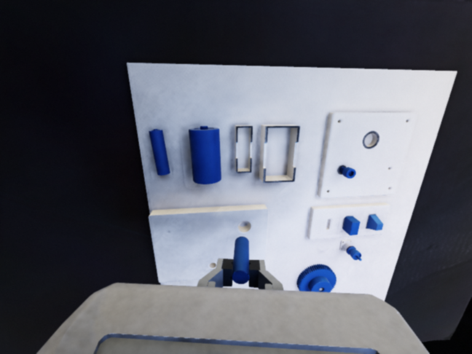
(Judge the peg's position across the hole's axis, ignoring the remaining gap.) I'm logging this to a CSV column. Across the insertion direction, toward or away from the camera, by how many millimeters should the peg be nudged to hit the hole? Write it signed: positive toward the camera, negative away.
-8.0
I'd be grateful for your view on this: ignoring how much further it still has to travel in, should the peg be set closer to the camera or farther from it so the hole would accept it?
farther
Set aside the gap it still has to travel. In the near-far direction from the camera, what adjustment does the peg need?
Move it farther from the camera.
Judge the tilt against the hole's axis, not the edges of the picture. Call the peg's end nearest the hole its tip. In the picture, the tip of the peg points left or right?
right
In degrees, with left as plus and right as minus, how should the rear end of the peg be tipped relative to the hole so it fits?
-10°
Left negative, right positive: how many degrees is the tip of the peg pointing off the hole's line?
10°
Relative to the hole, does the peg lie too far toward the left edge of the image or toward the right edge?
It lies too far toward the left edge.
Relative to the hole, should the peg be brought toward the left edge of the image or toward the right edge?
It should be brought toward the right edge.
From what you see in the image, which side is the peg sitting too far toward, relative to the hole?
The left
